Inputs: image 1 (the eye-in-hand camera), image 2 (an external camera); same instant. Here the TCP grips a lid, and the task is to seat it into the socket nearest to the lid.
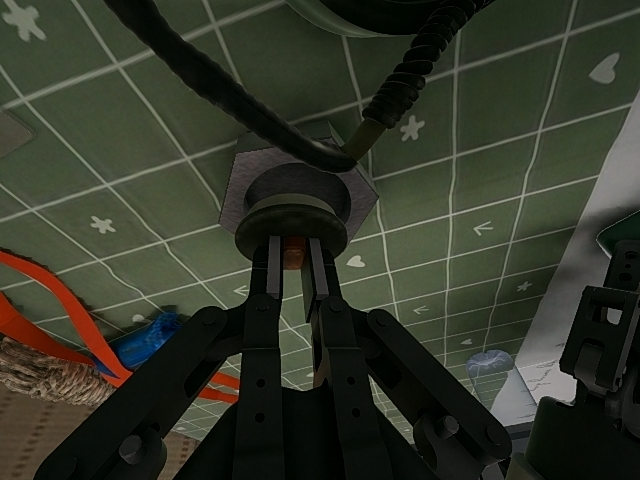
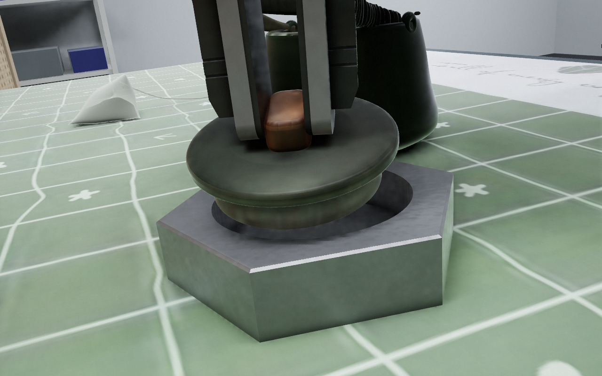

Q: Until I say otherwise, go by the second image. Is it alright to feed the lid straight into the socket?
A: No. Swing the lid's tail end 13° away from the camera, pivoting on its leading end. Shift the lid 4 mm right and 3 mm away from the camera. Then slide it straight in.
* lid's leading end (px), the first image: (292, 222)
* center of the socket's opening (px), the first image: (298, 210)
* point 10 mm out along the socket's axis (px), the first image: (299, 222)
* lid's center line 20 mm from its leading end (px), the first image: (292, 254)
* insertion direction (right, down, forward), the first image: [-0.10, -0.69, 0.72]
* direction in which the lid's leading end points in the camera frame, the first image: [-0.06, -0.84, 0.55]
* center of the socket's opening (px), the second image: (311, 195)
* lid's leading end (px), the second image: (297, 178)
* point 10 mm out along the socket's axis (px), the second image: (308, 163)
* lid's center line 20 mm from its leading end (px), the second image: (288, 116)
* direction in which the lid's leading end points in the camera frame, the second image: [0.12, 0.83, 0.54]
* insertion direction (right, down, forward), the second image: [0.10, 0.93, 0.34]
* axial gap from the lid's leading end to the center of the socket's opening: 7 mm
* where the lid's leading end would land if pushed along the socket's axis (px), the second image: (299, 199)
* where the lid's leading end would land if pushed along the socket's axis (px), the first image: (291, 215)
